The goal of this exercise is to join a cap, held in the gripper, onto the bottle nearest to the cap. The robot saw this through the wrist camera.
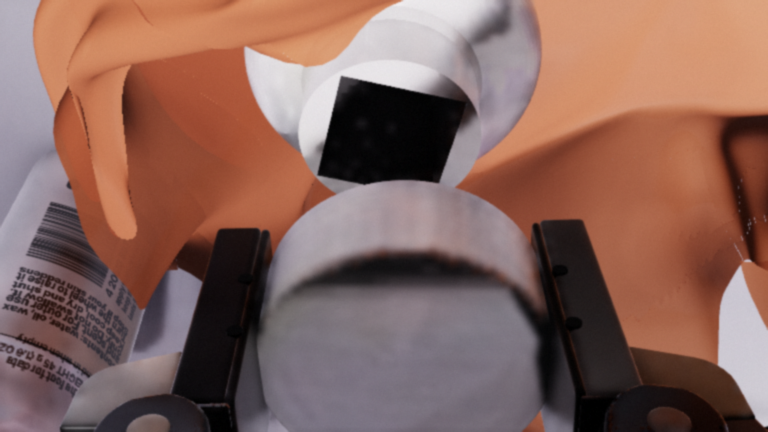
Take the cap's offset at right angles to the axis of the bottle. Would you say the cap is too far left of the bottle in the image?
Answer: No
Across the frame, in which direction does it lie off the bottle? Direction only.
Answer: right
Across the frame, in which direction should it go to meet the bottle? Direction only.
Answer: left
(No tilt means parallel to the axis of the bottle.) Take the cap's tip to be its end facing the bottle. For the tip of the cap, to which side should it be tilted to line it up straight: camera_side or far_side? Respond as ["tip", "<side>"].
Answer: ["tip", "camera_side"]
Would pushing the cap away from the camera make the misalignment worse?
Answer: Yes
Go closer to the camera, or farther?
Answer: Closer.
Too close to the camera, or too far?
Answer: Too far.
